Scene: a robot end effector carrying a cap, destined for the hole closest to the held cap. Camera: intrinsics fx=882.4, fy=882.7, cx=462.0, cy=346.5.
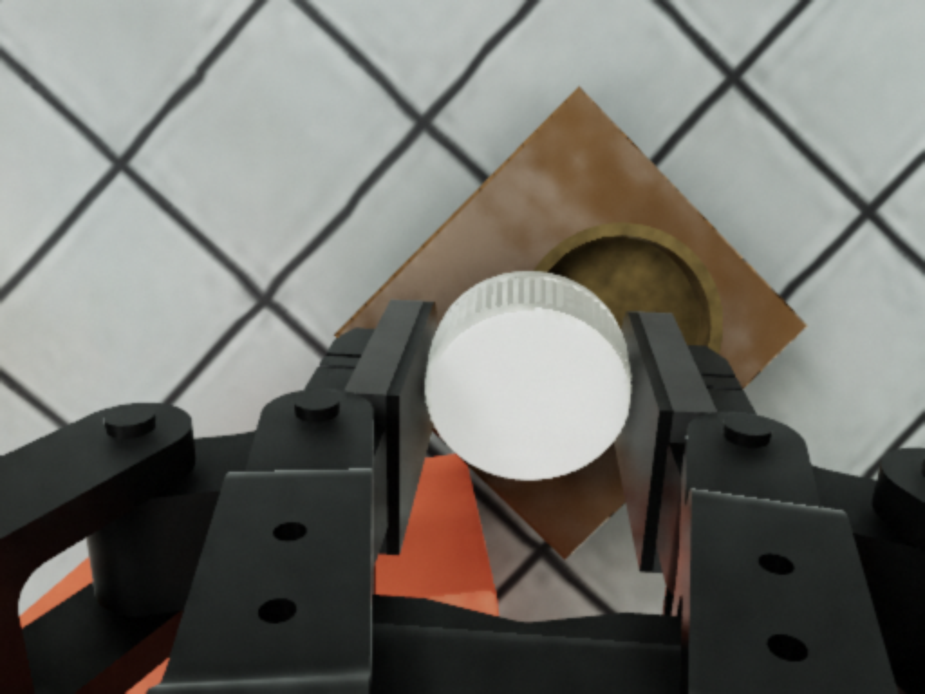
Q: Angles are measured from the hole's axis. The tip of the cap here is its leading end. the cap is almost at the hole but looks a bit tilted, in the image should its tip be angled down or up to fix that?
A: its tip should be angled down.

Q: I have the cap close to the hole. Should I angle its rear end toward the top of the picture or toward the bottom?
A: Top

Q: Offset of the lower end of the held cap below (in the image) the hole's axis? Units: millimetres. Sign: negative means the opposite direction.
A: 3.4

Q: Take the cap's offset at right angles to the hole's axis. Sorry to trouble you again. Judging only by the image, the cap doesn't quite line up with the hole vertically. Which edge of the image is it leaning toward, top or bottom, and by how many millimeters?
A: Bottom, 3.4 mm

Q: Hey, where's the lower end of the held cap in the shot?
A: (528, 358)

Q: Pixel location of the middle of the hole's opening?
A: (619, 328)

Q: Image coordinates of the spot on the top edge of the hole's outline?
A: (621, 235)

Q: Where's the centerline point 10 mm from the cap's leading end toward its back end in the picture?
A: (527, 391)

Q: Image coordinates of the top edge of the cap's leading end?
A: (528, 269)

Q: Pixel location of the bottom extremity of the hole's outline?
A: (617, 418)

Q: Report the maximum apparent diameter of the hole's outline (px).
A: 185

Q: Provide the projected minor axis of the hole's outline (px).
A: 179

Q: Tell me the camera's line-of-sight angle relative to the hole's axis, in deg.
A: 12

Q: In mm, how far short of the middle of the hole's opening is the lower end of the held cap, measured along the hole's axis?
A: Can't tell exactly when looking along the axis: probably 7 to 23 mm. A side view would settle it.

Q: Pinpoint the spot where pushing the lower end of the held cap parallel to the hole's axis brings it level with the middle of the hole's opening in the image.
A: (520, 348)

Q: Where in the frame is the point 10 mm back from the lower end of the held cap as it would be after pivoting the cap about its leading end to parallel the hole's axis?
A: (534, 367)

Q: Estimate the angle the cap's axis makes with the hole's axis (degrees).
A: 22
